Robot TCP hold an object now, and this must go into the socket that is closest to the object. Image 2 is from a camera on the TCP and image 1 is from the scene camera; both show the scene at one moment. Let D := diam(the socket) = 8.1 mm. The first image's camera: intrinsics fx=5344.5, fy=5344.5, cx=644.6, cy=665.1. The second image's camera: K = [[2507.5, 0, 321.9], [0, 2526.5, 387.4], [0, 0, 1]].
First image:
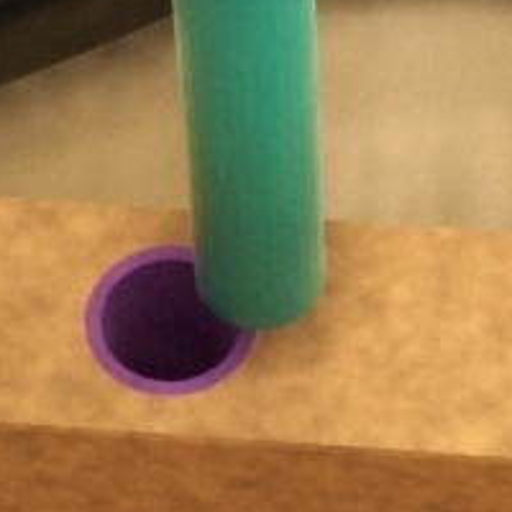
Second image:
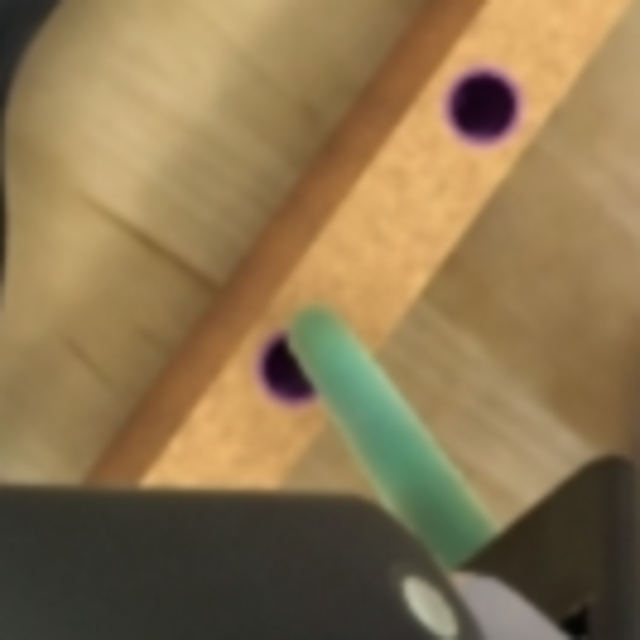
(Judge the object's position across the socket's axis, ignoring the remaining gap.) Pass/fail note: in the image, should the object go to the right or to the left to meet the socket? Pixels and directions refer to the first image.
To the left
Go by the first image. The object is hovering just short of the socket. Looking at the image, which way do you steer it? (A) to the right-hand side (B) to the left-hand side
B
